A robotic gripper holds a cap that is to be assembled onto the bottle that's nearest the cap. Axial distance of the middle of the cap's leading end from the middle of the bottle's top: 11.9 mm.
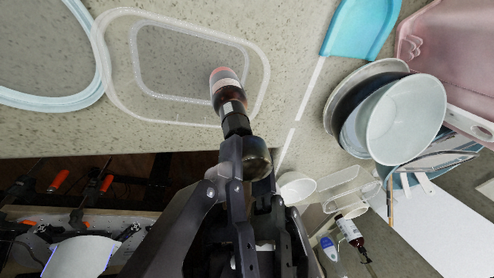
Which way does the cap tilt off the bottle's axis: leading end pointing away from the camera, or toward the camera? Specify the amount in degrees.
Toward, 2°

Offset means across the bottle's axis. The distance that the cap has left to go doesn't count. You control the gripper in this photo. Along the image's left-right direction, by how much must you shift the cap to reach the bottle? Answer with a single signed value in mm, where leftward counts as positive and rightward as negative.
+5 mm

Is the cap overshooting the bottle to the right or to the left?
right

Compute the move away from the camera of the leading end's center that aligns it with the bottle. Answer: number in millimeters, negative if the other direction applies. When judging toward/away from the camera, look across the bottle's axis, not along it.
-4

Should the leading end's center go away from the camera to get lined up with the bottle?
No

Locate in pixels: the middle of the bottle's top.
(239, 138)

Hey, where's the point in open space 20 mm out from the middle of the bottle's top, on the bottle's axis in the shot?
(243, 153)

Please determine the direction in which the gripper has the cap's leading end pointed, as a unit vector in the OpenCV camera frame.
[-0.17, -0.68, 0.71]

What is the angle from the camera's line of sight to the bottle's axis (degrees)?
41°

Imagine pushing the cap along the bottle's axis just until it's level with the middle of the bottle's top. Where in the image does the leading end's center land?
(245, 140)

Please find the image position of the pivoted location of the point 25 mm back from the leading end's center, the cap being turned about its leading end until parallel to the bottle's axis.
(254, 170)

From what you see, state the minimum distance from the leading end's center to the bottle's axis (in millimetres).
6 mm
